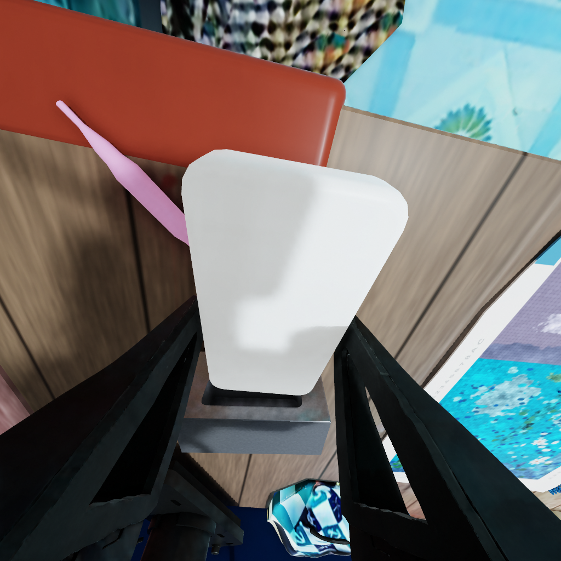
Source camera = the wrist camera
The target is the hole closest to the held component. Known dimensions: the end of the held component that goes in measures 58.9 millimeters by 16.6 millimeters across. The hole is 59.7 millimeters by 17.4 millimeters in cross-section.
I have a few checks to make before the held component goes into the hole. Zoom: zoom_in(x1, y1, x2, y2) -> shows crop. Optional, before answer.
zoom_in(120, 130, 450, 460)
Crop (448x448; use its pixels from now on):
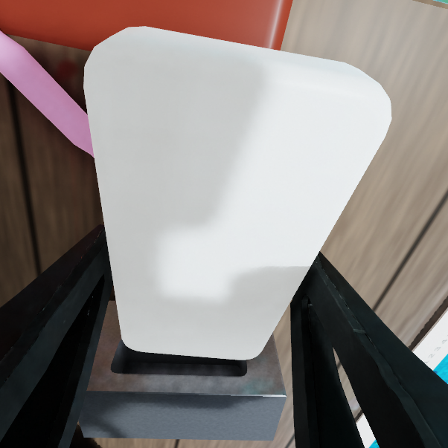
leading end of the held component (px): (192, 339)
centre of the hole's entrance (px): (181, 355)
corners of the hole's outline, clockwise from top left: (120, 336), (244, 340), (248, 376), (108, 373)
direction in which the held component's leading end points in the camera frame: [-0.15, 0.75, 0.64]
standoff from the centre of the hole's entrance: 8 mm
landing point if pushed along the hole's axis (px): (192, 350)
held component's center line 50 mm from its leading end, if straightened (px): (195, 250)
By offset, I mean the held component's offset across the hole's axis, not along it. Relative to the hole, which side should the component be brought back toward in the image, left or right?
Left
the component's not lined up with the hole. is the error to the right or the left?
to the right
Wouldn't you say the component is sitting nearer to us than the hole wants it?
No
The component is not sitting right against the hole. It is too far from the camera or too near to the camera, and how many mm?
Too far from the camera, by 2 mm.
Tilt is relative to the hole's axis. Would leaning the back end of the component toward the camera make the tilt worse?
Yes
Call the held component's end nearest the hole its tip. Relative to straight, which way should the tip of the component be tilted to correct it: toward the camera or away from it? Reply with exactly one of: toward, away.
toward
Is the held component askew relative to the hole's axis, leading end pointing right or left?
left
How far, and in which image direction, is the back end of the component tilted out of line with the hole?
4° to the right
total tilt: 14°
